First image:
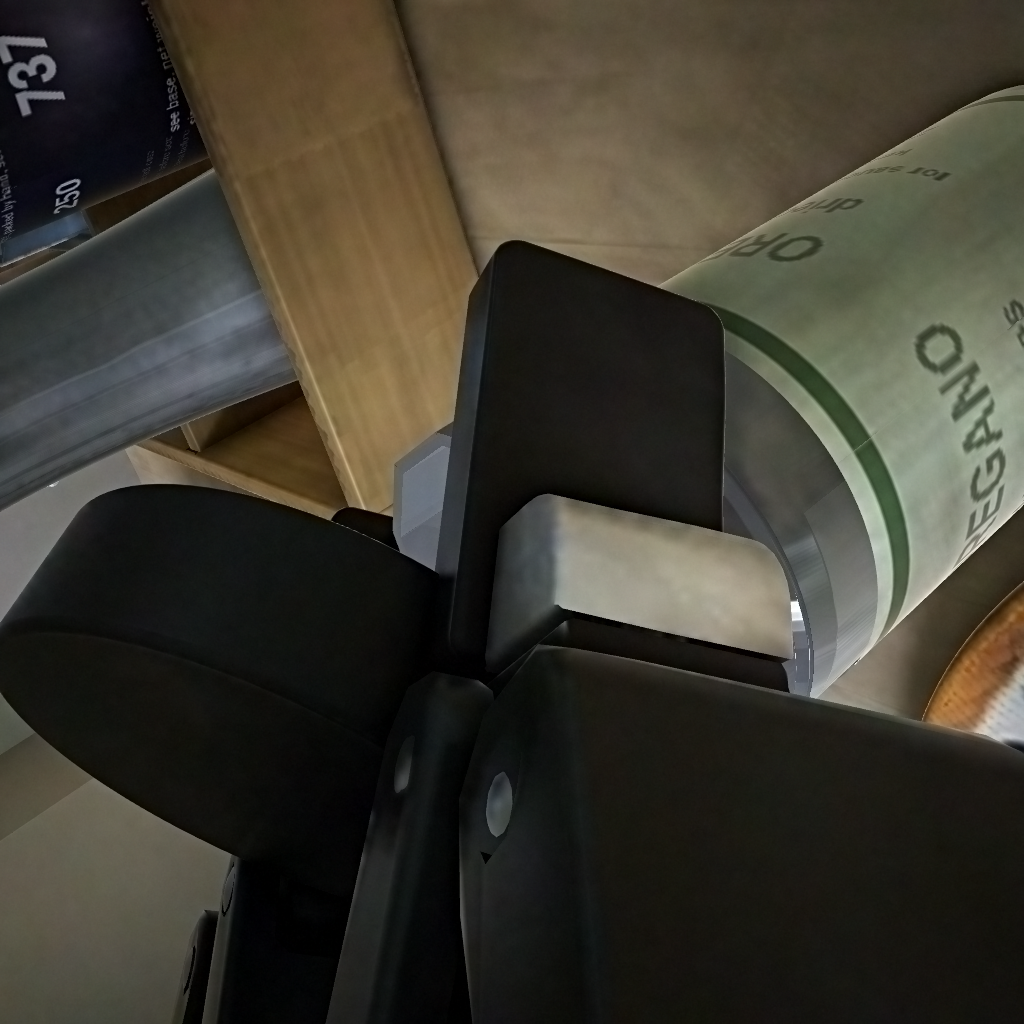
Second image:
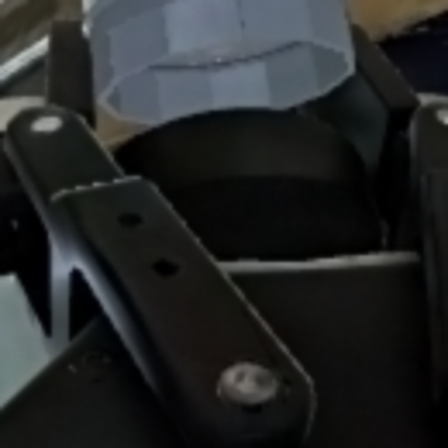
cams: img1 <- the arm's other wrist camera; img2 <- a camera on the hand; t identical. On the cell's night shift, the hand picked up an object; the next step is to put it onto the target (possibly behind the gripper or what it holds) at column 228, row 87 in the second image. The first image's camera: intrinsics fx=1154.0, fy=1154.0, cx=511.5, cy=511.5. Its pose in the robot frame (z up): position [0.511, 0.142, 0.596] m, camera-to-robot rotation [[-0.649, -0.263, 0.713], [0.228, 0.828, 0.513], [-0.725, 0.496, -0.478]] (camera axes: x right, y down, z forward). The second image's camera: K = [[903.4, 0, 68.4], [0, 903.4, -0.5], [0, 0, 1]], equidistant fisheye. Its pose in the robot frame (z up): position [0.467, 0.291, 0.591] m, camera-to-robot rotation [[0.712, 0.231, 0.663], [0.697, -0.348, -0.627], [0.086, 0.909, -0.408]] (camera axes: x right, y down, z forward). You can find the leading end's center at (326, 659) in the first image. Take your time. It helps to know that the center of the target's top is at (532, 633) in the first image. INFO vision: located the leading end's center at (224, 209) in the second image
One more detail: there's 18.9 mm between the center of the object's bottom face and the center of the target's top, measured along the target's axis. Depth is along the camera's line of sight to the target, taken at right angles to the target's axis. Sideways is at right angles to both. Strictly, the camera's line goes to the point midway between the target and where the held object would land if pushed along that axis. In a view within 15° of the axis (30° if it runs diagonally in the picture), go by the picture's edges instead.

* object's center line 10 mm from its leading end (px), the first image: (277, 757)
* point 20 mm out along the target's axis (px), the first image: (374, 753)
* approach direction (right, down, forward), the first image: [0.73, -0.50, 0.48]
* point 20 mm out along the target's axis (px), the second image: (245, 203)
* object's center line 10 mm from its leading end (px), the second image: (232, 256)
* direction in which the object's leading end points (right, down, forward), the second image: [-0.02, -0.62, 0.78]
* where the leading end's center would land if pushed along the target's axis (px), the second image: (210, 105)
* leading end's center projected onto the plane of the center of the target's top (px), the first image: (480, 553)
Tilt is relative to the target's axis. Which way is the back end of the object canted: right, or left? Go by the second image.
It's canted right.
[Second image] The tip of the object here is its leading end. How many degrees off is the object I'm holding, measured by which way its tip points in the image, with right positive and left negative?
-1.9°
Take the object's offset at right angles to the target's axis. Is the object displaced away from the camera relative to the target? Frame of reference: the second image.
Yes
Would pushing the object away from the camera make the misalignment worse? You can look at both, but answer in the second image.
Yes
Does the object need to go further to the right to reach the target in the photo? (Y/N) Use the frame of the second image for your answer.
Y
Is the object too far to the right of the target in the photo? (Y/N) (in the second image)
N
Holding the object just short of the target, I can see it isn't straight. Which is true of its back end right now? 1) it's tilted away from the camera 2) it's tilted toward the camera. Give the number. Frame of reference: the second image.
2
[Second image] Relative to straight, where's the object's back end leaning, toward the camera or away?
It's leaning toward the camera.
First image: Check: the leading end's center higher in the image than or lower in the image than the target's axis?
higher
